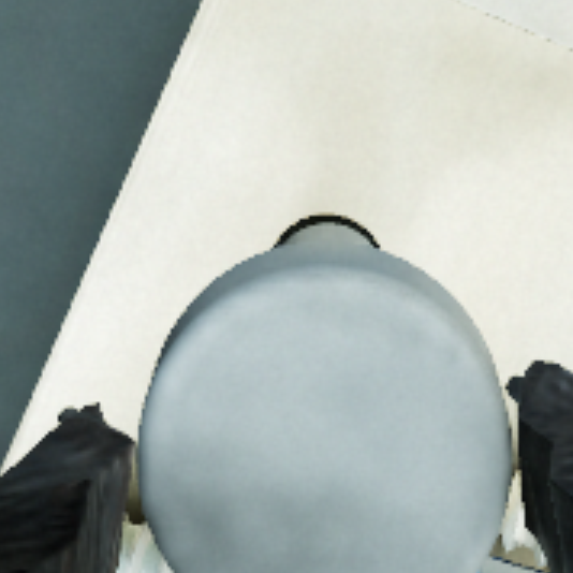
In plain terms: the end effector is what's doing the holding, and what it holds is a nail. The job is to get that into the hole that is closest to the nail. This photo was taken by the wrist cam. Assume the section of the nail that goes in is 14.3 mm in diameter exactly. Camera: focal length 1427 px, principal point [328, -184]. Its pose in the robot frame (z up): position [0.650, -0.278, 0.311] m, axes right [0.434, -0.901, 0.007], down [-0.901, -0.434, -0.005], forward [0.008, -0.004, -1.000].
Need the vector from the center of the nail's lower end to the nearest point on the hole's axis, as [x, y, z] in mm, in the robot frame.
[-1.5, -0.6, 0.0]
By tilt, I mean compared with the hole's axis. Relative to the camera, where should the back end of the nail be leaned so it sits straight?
Away from the camera
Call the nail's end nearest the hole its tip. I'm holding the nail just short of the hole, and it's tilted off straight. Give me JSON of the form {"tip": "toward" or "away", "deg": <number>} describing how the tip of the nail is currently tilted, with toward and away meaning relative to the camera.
{"tip": "away", "deg": 2}
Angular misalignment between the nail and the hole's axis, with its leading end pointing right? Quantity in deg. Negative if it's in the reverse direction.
+1
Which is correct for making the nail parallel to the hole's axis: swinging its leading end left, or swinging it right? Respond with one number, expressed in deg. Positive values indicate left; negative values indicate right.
+1
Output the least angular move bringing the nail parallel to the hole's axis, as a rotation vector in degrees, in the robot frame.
[1, -2, 0]
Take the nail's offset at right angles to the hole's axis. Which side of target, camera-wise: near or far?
Near.
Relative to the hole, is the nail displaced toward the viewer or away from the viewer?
Toward the viewer
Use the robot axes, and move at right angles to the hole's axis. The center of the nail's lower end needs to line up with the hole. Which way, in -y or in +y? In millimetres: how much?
-y, 0.6 mm
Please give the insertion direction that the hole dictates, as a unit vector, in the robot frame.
[0.00, 0.00, -1.00]
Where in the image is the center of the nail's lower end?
[327, 280]
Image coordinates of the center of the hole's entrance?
[326, 273]
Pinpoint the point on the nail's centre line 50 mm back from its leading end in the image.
[324, 441]
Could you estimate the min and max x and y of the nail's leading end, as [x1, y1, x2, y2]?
[270, 222, 384, 337]
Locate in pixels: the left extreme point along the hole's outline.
[266, 275]
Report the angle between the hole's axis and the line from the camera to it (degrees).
17 degrees
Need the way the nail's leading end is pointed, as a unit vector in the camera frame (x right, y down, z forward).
[0.00, 0.04, 1.00]
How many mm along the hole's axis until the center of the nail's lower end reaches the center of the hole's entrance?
7.7 mm
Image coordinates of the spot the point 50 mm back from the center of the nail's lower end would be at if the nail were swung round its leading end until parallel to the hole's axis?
[331, 461]
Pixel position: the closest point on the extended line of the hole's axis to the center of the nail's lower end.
[326, 293]
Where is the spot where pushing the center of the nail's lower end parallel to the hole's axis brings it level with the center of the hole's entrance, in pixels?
[326, 260]
